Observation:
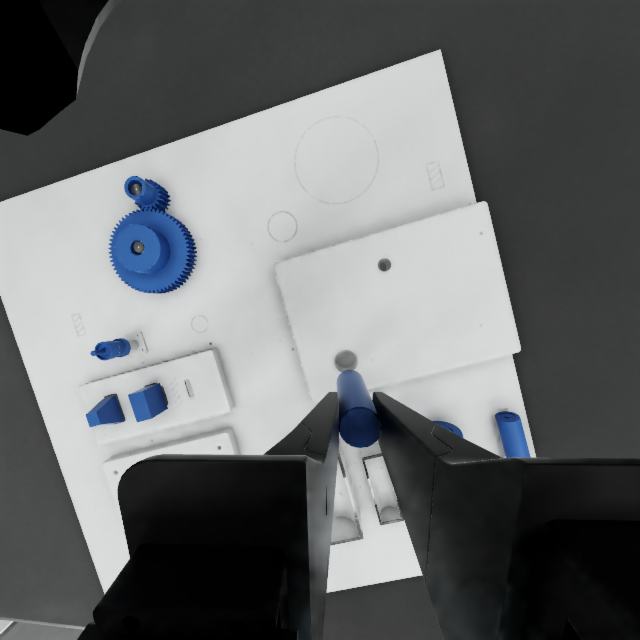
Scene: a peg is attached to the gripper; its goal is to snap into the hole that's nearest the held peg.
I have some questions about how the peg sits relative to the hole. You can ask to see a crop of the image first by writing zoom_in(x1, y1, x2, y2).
zoom_in(300, 340, 410, 450)
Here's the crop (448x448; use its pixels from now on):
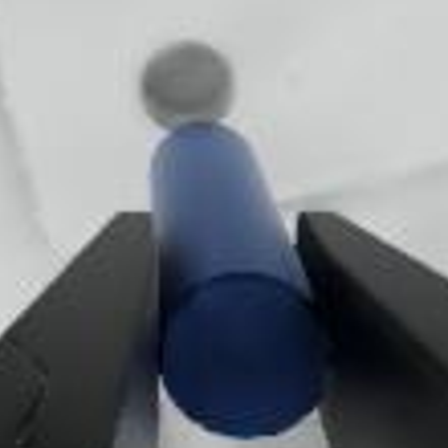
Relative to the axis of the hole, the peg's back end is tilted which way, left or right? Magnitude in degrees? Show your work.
Leading end at (204, 175)
50 mm back along its center line: (245, 356)
If it were straight, that would be at (244, 360)
The difference has a component of 1.6 px right
At about 10.97 px/mm, that's 1.6 / 10.97 = 0.1 mm
Its back end leans asin(0.1 / 50) = 0° that way
Answer: 0 deg
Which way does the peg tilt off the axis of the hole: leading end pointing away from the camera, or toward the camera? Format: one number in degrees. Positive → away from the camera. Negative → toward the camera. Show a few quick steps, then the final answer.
If it were straight, the peg would be seen about 19° from end-on
It's seen about 19° from end-on
Its back end leans 19 - 19 = 0°
Answer: 0
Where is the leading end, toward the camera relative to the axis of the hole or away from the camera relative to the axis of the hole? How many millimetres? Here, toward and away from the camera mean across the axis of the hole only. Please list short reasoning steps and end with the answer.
Leading end at (204, 175), hole at (187, 88)
Gap along the axis ≈ 31.1 mm
Pushed straight in, it lands at (191, 115)
Its miss has a component of 27.1 px away from the camera
Scale that way ≈ 5.58 px/mm
Offset = 27.1 / 5.58 = 4.9 mm
Answer: 4.9 mm away
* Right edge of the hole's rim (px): (234, 78)
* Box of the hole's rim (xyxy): [139, 41, 235, 135]
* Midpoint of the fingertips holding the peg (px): (212, 257)
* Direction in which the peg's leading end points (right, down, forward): [0.05, -0.06, 1.00]
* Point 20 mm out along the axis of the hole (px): (194, 120)
